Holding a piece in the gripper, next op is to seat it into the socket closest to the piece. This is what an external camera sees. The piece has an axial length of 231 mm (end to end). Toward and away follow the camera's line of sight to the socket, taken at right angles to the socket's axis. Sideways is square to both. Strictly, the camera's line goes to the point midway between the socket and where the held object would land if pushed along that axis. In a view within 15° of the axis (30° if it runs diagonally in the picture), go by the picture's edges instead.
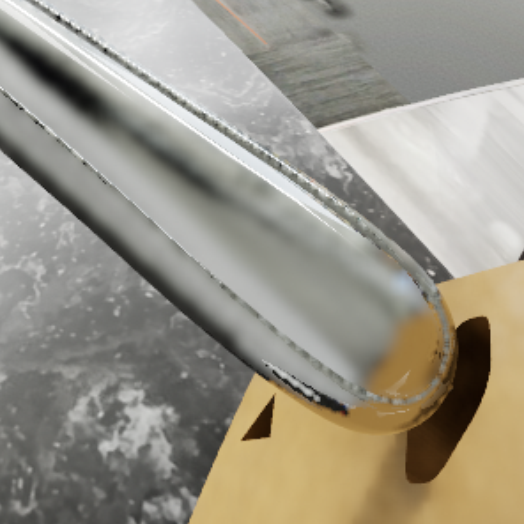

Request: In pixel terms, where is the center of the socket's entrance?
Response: (448, 395)
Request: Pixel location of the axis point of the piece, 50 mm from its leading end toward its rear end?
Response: (80, 114)
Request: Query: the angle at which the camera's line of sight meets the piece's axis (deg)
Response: 65°
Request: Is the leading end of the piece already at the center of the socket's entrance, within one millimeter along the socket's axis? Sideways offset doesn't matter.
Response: yes
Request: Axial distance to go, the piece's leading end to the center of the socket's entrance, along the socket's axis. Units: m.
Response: 0.0008 m
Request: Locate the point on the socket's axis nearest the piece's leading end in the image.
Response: (443, 391)
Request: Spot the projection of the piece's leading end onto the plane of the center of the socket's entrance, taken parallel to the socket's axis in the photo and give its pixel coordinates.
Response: (448, 394)
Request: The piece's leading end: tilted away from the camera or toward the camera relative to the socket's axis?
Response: toward
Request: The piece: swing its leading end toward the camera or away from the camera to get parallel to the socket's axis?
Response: away
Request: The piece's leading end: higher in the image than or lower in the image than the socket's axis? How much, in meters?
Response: higher, 0.0001 m
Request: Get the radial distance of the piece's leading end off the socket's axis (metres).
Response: 0.0001 m
